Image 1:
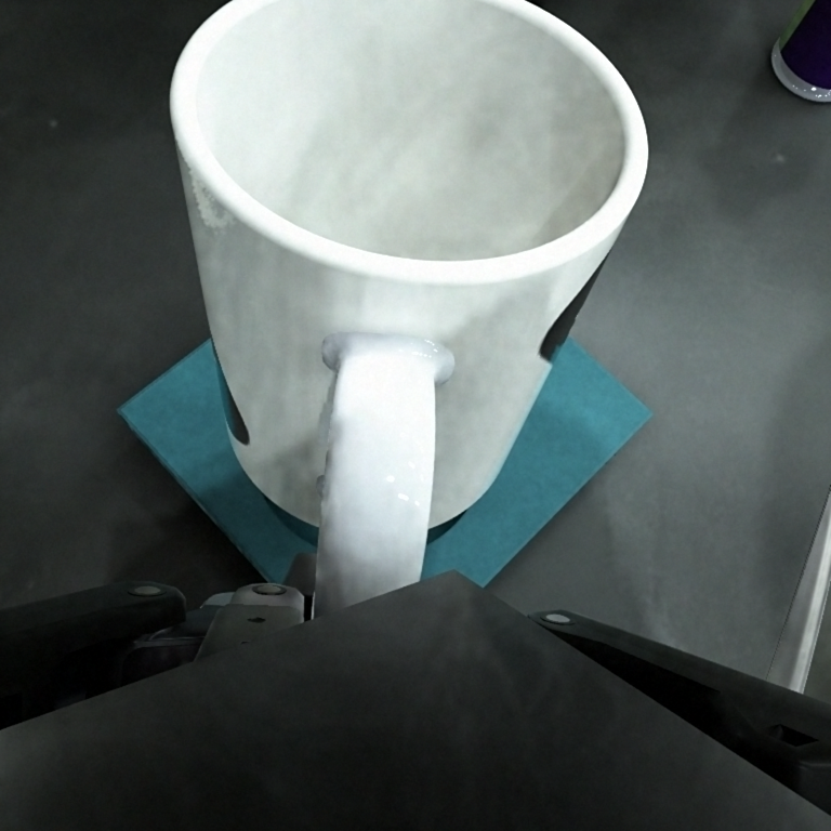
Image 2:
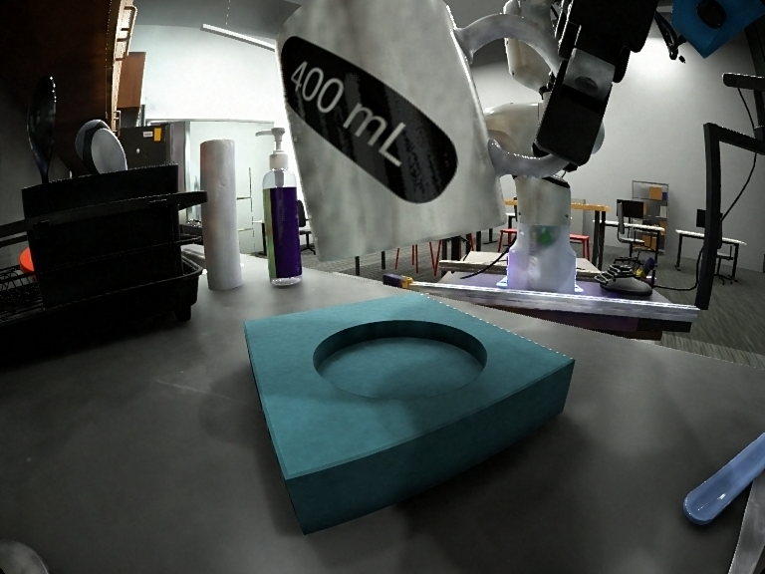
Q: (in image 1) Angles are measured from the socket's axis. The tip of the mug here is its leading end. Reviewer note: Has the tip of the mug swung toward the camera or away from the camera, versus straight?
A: The tip has swung 11.9° toward the camera.
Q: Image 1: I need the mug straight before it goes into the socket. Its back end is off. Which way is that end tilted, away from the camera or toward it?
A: Away from the camera.
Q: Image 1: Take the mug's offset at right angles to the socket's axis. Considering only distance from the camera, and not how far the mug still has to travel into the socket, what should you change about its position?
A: Move it farther from the camera
